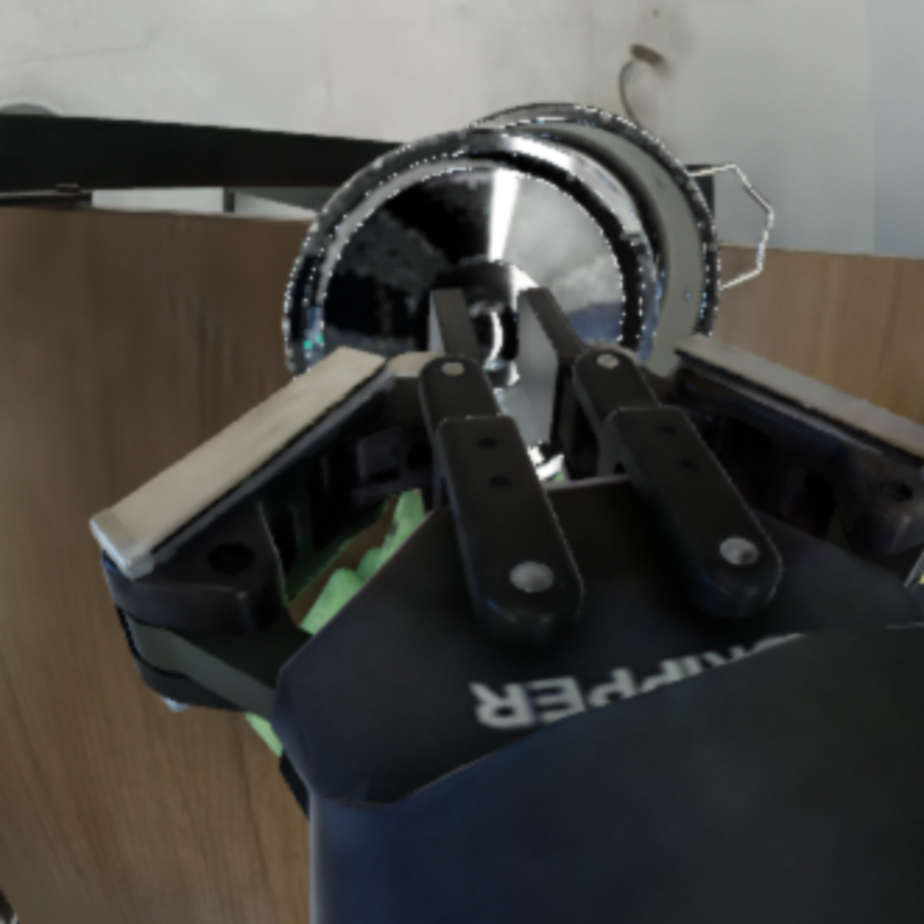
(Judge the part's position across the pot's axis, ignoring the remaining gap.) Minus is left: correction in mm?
22 mm
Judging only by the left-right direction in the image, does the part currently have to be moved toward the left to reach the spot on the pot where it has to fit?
No
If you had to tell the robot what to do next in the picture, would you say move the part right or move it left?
I'd say move it right.
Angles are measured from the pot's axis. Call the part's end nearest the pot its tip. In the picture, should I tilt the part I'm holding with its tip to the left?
No
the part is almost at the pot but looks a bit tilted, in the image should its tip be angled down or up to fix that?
its tip should be angled down.
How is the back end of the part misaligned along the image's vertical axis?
Tilted down
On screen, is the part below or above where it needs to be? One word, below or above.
below
